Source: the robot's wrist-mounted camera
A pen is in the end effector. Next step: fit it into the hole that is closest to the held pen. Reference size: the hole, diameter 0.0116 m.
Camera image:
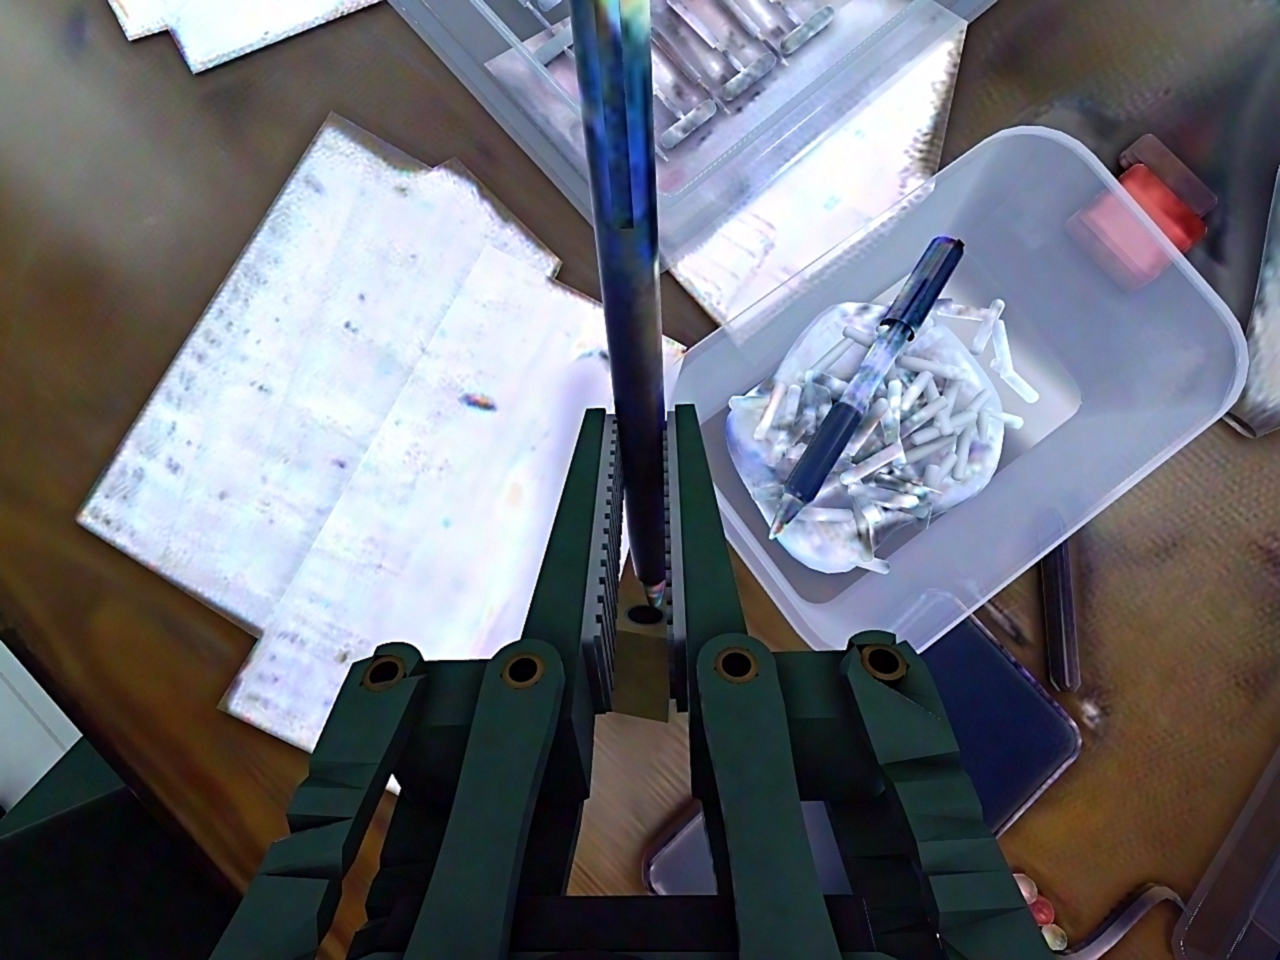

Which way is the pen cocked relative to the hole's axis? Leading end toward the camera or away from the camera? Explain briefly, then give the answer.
If it were straight, the pen would be seen about 61° from end-on
It's seen about 35° from end-on
Its tail end leans 61 - 35 = 26° toward the camera, so its leading end points away from the camera
Final answer: away
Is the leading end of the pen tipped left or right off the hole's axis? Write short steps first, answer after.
Leading end at [654, 606]
50 mm back along its center line: [646, 498]
If it were straight, that would be at [662, 457]
The difference has a component of 13.9 px left
At about 3.52 px/mm, that's 13.9 / 3.52 = 3.9 mm
Its tail end leans asin(3.9 / 50) = 4° that way, so its leading end points right
Final answer: right
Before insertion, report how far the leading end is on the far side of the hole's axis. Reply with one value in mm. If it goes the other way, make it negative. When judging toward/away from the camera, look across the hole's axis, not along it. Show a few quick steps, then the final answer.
Leading end at [654, 606], hole at [645, 614]
Gap along the axis ≈ 1.4 mm
Pushed straight in, it lands at [654, 610]
Its miss has a component of 4.8 px away from the camera
Scale that way ≈ 1.57 px/mm
Offset = 4.8 / 1.57 = 3.1 mm
Final answer: +3.1
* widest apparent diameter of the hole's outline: 36 px
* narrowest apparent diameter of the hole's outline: 18 px
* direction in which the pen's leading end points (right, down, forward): [0.06, 0.72, 0.69]
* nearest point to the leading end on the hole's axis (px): [645, 610]
